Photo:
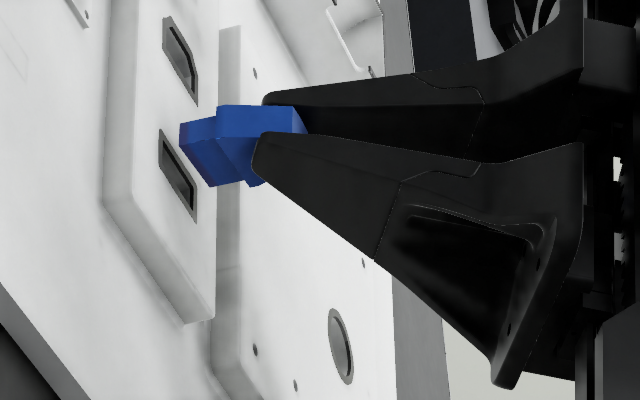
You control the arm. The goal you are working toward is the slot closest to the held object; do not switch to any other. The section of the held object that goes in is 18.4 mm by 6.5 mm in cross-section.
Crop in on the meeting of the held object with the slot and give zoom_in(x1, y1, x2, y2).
zoom_in(90, 100, 290, 300)
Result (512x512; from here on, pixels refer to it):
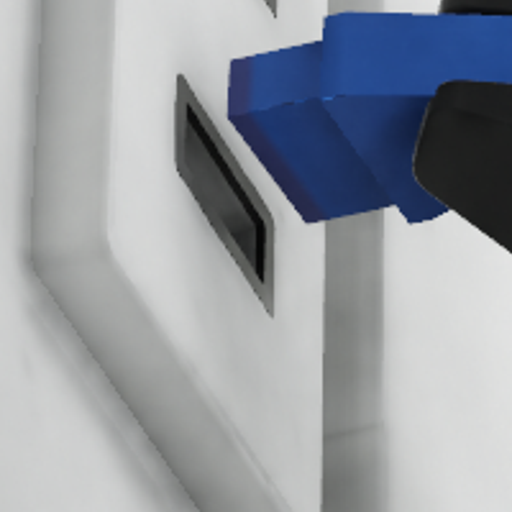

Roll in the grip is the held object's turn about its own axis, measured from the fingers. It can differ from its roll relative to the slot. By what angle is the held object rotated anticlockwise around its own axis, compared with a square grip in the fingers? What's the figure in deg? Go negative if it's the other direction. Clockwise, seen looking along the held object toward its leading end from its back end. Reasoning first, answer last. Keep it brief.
Across its leading end, its midline runs from (267, 172) to (269, 114)
Square in the fingers, that would run from (264, 168) to (271, 117)
So it's rolled about 9° anticlockwise
So: 9

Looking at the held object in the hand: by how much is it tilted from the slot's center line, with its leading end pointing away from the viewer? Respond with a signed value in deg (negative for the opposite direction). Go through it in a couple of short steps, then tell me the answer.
If it were straight, the held object would be seen about 73° from end-on
It's seen about 70° from end-on
Its back end leans 73 - 70 = 3° toward the viewer, so its leading end points away from the viewer
So: 3

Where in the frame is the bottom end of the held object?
(268, 143)

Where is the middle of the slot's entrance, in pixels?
(225, 194)

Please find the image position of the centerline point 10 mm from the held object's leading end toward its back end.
(369, 121)

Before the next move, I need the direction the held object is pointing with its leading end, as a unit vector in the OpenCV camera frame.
[-0.93, 0.19, 0.30]

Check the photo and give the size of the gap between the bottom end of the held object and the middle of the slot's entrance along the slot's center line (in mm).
5.0 mm

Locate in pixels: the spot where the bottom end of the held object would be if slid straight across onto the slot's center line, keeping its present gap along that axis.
(275, 182)

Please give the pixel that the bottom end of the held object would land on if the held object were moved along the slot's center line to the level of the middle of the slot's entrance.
(218, 155)

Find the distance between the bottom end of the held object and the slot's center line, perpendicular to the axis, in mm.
3.7 mm
